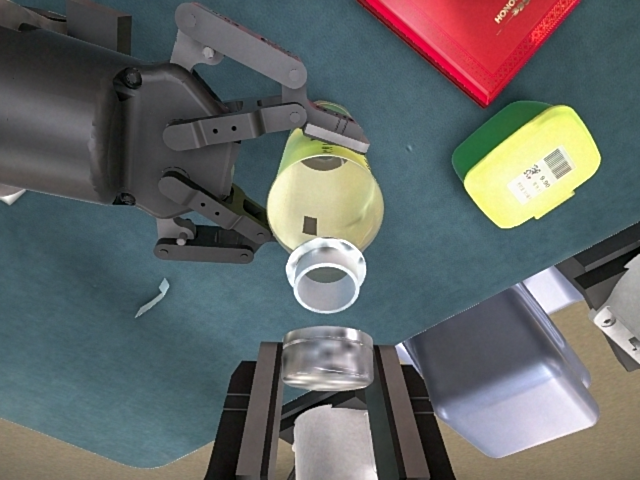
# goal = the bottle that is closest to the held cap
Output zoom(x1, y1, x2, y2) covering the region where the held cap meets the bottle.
zoom(200, 240, 390, 430)
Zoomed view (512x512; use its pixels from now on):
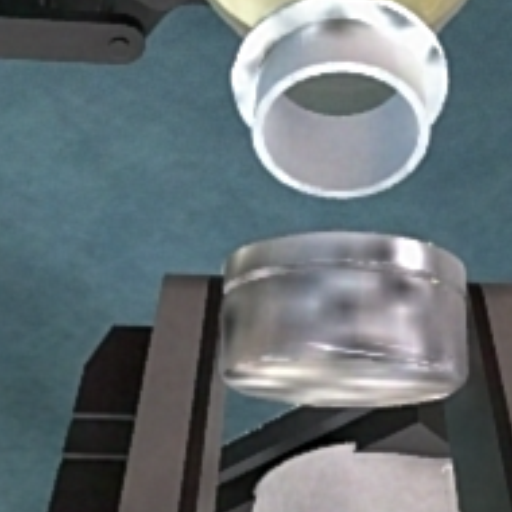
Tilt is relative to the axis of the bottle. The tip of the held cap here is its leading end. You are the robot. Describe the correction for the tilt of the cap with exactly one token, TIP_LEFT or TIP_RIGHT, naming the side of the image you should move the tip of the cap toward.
TIP_LEFT
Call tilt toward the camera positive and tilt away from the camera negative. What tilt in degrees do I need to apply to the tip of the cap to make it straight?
-22.8°
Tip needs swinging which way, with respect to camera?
Away from the camera.
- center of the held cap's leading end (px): [343, 272]
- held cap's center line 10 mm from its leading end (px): [342, 362]
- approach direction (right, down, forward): [0.00, -0.55, 0.84]
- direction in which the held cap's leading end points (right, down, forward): [0.02, -0.83, 0.56]
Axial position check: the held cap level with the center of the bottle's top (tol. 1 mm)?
no
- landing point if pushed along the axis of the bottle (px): [339, 133]
